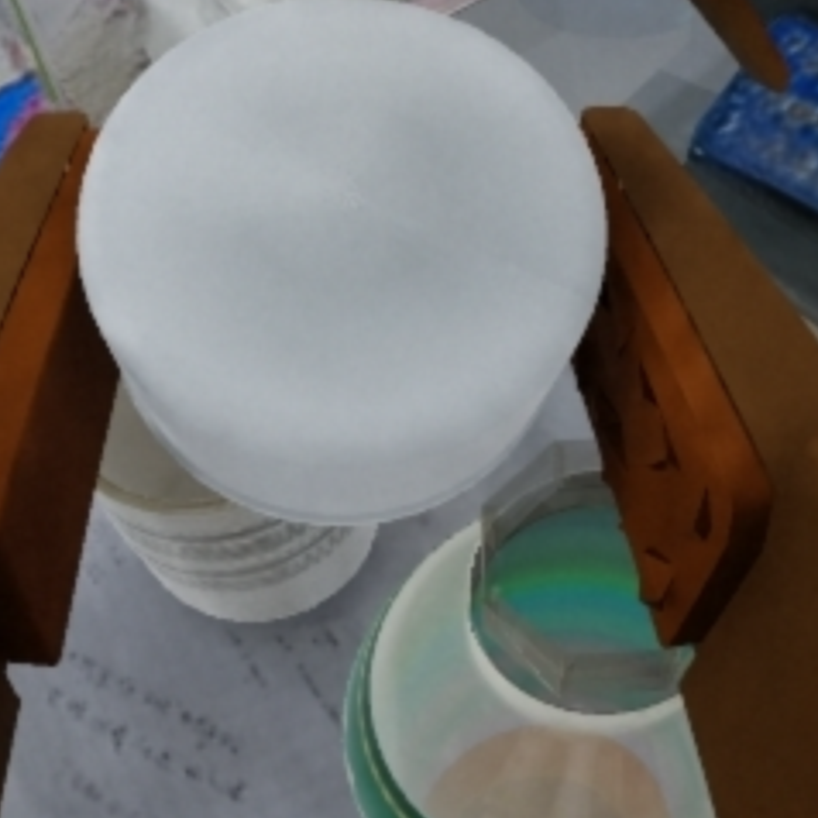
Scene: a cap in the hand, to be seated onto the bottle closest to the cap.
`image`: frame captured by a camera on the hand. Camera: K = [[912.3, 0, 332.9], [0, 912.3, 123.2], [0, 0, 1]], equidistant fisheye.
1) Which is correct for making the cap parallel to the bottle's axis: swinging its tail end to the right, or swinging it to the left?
Left
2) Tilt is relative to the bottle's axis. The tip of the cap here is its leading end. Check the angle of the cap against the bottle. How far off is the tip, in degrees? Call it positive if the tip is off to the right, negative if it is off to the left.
-10°
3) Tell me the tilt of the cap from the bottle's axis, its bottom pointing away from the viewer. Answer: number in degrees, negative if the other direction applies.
20
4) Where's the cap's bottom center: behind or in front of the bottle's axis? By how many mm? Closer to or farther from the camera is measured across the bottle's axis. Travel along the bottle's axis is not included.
4.5 mm behind
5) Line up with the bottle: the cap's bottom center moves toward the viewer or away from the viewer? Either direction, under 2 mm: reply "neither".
Toward
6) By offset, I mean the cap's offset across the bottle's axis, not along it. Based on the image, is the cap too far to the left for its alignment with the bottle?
Yes
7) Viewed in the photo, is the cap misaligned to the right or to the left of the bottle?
Left
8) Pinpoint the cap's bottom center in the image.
(339, 306)
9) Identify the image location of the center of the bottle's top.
(613, 545)
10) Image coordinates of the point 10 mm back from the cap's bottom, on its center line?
(341, 241)
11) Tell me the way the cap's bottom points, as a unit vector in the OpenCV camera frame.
[-0.01, 0.56, 0.83]
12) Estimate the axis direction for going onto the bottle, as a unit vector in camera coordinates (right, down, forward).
[0.15, 0.80, 0.57]
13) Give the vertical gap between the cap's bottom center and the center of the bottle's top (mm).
28.7
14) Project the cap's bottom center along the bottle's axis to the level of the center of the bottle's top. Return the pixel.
(386, 514)
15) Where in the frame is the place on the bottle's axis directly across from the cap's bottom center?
(648, 336)
